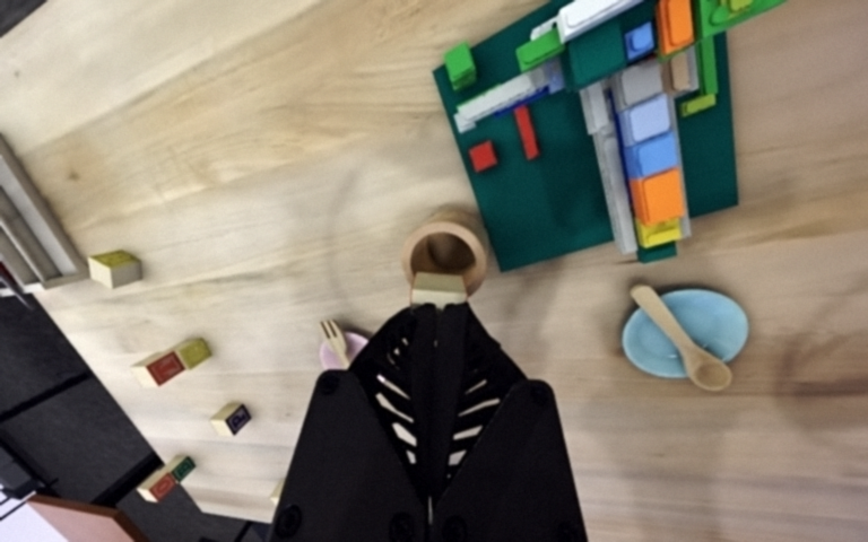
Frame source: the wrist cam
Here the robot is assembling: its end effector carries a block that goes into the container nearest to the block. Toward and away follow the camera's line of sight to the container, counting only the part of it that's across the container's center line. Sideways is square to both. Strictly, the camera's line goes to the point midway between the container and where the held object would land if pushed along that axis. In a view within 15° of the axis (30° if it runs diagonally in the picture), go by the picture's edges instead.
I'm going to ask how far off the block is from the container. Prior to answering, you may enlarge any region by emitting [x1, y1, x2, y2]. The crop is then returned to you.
[370, 160, 540, 330]
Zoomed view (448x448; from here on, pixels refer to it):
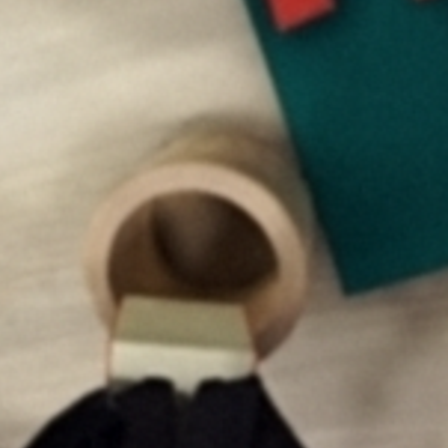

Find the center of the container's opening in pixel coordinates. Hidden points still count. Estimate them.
(191, 277)

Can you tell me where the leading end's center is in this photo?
(179, 355)

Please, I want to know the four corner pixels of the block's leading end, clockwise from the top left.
(121, 295), (246, 305), (233, 413), (114, 404)

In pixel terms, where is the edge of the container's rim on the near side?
(228, 199)

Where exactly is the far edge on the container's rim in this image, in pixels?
(157, 346)

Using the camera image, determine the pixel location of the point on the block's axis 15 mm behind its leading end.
(178, 382)

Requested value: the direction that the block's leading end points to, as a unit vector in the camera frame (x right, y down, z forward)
[0.02, -0.31, 0.95]

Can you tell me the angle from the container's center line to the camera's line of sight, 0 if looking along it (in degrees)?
22

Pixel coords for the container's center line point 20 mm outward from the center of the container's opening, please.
(175, 306)

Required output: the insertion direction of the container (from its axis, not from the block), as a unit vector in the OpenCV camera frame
[0.21, -0.35, 0.91]

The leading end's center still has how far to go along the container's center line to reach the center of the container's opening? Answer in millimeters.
12 mm

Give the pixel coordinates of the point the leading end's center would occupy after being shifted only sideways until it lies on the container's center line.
(181, 294)

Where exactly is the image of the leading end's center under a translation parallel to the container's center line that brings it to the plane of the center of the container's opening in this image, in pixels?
(188, 335)

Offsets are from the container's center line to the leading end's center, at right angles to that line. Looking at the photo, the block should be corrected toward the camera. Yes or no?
Yes

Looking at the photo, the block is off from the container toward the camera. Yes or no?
No

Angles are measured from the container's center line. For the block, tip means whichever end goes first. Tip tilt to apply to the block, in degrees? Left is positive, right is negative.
-9°

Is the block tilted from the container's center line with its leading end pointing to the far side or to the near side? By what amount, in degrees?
7° to the far side

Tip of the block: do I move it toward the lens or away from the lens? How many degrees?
Toward the lens, 7°
